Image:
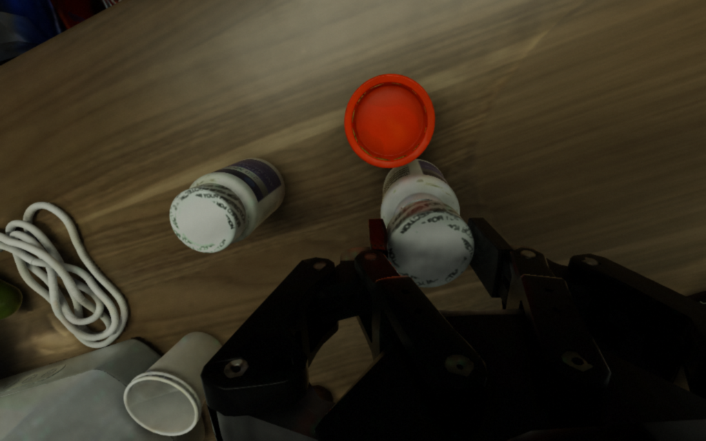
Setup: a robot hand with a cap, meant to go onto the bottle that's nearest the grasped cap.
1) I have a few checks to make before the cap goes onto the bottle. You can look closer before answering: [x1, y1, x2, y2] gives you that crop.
[380, 170, 500, 290]
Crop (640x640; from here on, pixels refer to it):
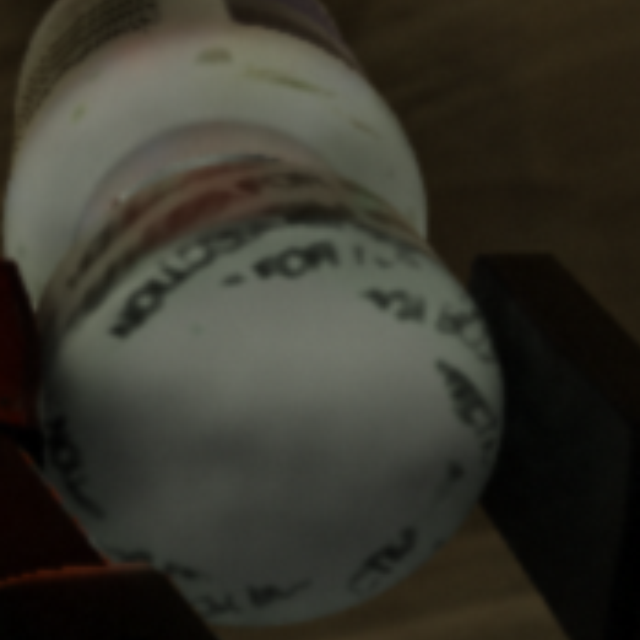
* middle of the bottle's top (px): [227, 305]
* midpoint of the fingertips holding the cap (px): [229, 343]
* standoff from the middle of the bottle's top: 1.23 cm
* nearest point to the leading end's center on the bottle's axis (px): [238, 352]
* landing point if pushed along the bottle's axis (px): [225, 302]
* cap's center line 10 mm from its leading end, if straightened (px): [246, 392]

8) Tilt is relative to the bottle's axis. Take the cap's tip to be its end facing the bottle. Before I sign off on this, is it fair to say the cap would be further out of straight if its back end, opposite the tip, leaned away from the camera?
Yes

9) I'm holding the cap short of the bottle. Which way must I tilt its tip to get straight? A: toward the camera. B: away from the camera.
B
